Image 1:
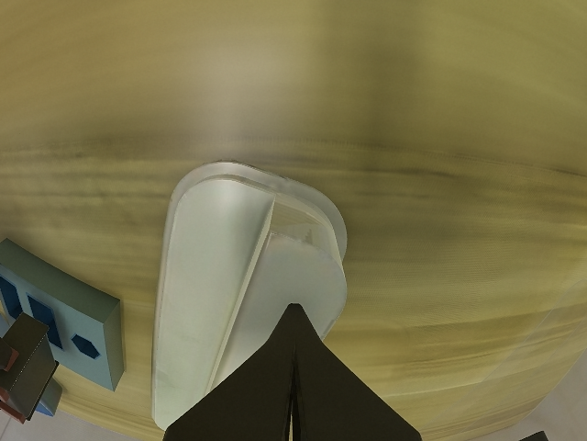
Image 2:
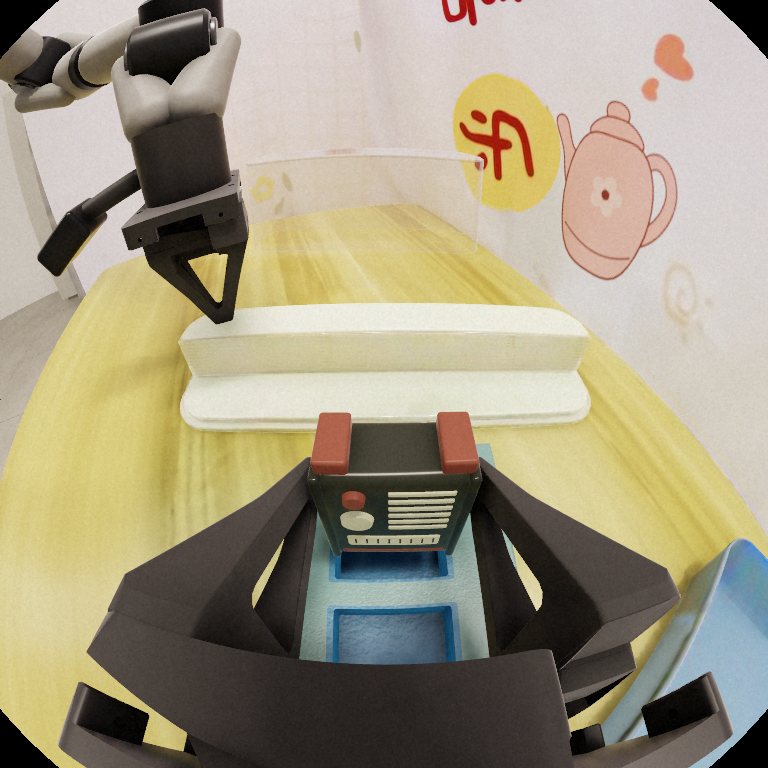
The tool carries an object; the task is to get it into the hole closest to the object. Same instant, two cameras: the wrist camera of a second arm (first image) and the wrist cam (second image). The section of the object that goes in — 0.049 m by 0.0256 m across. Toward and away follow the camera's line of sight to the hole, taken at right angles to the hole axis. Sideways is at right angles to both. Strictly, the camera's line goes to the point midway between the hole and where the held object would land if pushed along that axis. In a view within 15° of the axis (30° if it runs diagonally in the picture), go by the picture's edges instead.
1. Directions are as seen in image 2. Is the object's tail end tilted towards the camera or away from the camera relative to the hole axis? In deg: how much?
Away, 4°
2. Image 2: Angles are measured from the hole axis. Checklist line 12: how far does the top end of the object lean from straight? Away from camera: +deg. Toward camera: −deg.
4°
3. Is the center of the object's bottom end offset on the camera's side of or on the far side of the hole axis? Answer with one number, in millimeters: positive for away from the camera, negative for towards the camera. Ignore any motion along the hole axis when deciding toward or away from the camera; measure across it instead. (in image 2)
5
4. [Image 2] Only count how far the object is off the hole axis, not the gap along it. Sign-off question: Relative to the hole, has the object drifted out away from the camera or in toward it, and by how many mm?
Out away from the camera, 5 mm
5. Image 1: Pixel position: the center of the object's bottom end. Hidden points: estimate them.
(42, 338)
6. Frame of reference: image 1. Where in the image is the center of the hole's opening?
(45, 324)
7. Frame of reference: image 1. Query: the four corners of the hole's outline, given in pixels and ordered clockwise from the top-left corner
(27, 294), (52, 310), (63, 350), (39, 335)
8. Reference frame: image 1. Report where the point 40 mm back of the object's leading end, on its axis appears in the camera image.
(17, 378)
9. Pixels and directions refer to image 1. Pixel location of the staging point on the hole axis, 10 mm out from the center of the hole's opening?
(38, 332)
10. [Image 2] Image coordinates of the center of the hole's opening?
(390, 551)
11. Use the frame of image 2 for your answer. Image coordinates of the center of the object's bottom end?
(392, 531)
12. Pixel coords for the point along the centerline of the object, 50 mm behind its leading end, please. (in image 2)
(394, 464)
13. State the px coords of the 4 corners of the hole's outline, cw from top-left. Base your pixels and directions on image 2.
(337, 525), (442, 523), (448, 576), (334, 579)
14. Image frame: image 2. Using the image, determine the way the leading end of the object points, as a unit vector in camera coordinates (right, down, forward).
[0.01, 0.76, 0.65]
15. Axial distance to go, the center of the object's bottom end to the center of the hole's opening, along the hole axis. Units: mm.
12 mm
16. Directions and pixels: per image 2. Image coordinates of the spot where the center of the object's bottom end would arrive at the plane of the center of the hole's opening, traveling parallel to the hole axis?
(392, 541)
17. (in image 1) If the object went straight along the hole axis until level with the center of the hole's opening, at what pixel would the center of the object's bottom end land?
(50, 327)
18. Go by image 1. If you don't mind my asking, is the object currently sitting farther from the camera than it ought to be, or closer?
closer
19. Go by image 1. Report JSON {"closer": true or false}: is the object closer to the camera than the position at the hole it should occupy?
{"closer": true}
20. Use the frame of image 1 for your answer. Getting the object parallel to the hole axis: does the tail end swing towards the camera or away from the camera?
Away
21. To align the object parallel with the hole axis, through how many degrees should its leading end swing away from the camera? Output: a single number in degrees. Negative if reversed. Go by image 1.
-3
